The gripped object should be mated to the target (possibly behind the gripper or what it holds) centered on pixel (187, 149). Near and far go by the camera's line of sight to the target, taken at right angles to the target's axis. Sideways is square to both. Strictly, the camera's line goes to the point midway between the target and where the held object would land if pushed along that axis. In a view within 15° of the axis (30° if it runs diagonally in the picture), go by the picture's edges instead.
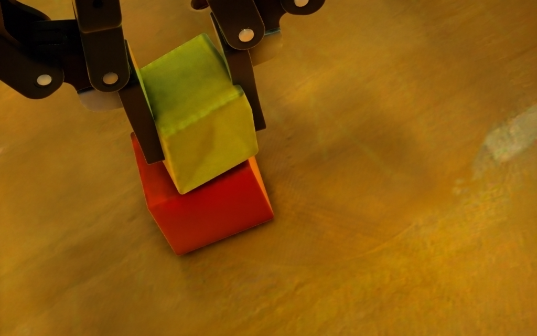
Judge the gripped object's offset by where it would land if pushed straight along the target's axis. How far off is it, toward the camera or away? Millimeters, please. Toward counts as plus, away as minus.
+4.0 mm
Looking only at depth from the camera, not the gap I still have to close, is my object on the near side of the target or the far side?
It's on the near side.
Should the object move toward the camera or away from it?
away
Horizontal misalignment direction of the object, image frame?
right
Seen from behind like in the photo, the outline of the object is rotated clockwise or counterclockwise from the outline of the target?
counterclockwise
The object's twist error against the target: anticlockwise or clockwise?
The twist error is anticlockwise.
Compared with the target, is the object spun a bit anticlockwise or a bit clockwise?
anticlockwise
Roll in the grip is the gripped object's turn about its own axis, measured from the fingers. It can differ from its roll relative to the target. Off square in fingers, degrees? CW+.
-9°
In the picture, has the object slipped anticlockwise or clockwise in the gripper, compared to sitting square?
anticlockwise
